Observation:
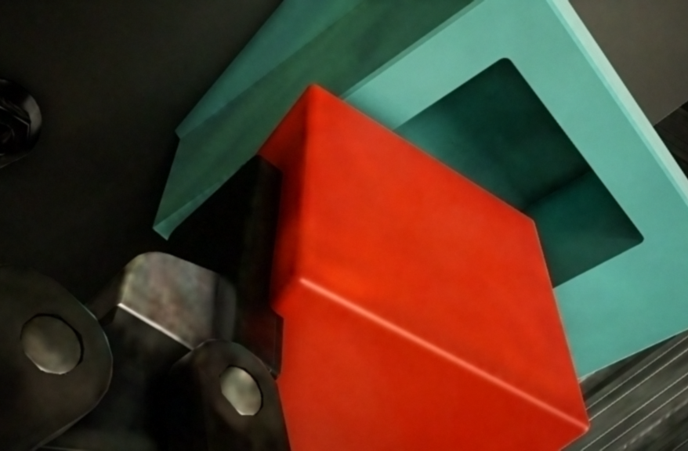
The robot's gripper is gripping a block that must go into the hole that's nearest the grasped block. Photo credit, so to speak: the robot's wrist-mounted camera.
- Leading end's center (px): (348, 241)
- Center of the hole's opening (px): (465, 223)
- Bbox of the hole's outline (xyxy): [279, 54, 646, 349]
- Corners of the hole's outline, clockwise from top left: (279, 205), (506, 54), (646, 240), (434, 349)
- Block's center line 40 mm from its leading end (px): (347, 427)
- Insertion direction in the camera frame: [0.01, -0.63, 0.78]
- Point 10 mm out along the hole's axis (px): (471, 259)
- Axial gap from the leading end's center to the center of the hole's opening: 5.0 mm
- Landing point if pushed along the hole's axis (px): (348, 223)

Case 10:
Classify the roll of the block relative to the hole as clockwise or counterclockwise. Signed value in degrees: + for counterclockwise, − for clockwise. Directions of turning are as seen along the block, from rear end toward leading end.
15

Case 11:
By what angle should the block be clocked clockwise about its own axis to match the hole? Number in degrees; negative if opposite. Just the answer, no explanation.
15

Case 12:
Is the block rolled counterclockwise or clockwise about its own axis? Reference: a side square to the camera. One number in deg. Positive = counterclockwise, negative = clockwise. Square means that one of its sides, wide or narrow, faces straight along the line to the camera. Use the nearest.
-35

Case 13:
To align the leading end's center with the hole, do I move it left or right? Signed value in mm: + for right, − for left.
21.0

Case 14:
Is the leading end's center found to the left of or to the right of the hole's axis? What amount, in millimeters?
Left, 21.0 mm

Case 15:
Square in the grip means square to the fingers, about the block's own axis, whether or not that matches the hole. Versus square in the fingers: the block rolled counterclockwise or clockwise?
Counterclockwise

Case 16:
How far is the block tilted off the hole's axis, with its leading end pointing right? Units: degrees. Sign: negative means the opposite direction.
0

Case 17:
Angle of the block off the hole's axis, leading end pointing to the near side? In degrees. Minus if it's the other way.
0
